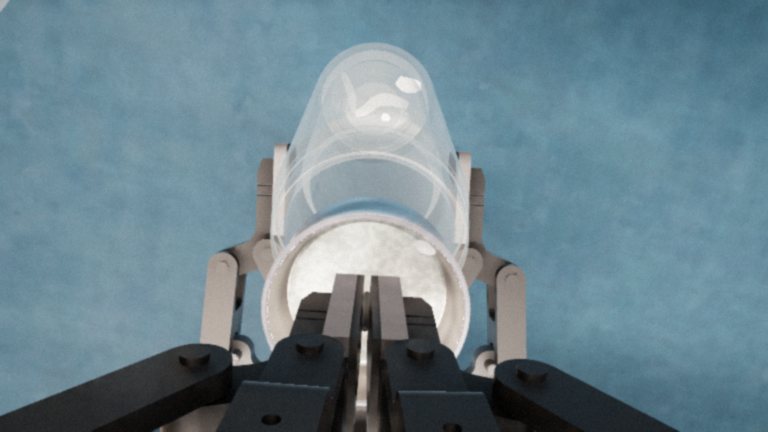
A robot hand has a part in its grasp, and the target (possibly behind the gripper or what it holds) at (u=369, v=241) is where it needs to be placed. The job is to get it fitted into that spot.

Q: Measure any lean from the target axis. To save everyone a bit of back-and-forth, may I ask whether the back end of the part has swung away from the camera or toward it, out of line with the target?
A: Toward
